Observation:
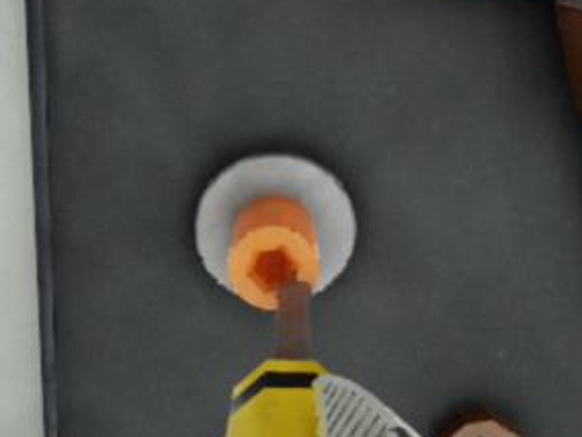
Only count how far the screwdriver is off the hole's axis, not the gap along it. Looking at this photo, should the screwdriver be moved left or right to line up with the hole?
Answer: It should be moved left.
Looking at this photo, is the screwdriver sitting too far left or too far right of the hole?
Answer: It's sitting too far right.
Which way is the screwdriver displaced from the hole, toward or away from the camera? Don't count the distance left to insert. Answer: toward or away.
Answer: away
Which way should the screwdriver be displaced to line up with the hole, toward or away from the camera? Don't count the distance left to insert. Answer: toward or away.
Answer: toward
